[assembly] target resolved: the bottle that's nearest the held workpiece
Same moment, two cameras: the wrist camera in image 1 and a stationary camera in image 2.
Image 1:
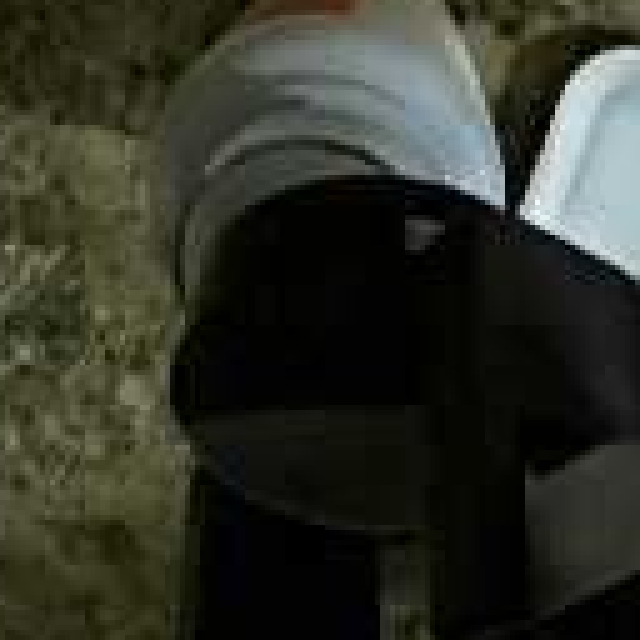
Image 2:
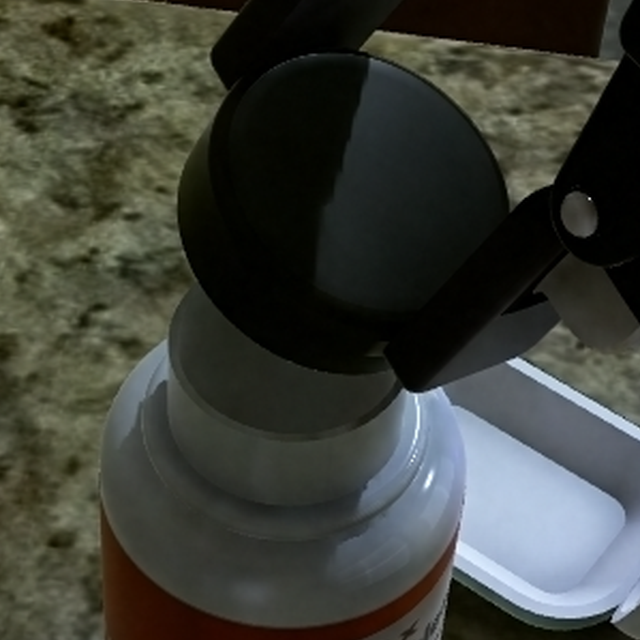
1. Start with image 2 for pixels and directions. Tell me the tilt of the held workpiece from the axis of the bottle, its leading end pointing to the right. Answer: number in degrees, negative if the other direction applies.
-19.5

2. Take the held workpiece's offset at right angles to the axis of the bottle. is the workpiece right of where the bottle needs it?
yes

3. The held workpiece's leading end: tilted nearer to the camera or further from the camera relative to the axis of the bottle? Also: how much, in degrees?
9.3° further

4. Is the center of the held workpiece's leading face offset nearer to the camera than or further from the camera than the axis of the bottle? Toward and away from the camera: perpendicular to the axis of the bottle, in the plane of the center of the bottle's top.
Further

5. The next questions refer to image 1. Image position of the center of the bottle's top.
(306, 268)

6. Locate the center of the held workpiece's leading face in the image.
(381, 320)

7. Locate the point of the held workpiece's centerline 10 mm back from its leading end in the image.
(374, 394)

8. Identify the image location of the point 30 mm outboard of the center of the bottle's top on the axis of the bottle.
(278, 399)

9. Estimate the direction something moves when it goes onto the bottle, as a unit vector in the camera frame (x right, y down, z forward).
[0.00, -0.40, 0.92]

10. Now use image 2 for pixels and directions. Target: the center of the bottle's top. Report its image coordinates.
(289, 342)

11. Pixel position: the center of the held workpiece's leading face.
(323, 235)

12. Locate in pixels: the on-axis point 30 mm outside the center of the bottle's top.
(300, 183)

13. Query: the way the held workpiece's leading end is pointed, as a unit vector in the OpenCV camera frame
[-0.33, 0.47, 0.82]

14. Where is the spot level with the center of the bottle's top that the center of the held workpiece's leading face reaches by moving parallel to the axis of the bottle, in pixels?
(318, 296)

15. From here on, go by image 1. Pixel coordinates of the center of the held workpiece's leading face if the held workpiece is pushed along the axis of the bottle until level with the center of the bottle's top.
(383, 275)

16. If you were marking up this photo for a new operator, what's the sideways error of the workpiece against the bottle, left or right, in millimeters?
Right, 8.9 mm
